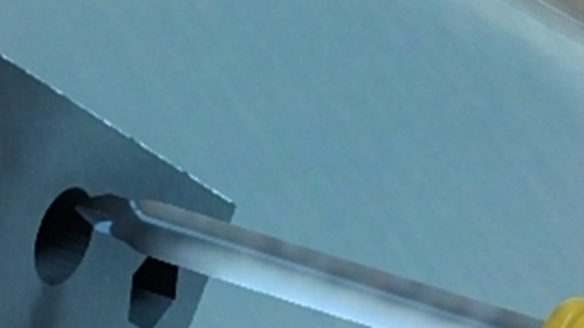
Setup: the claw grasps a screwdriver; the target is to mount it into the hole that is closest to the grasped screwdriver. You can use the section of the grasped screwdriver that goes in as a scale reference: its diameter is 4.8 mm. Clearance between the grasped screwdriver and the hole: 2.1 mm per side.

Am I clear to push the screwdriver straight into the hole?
No. Shift the screwdriver 3.0 mm toward the bottom of the picture. Then guide it straight in.
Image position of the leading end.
(78, 205)
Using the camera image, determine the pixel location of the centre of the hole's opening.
(64, 236)
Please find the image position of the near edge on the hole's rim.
(38, 228)
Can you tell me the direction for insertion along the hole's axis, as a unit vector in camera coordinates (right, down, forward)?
[-0.84, -0.26, 0.47]
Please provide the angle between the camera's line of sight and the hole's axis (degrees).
59°
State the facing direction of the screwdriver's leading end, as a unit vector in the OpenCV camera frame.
[-0.84, -0.25, 0.48]
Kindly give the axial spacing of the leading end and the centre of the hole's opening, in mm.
1.2 mm
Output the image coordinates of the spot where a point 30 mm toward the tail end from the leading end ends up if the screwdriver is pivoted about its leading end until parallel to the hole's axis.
(366, 300)
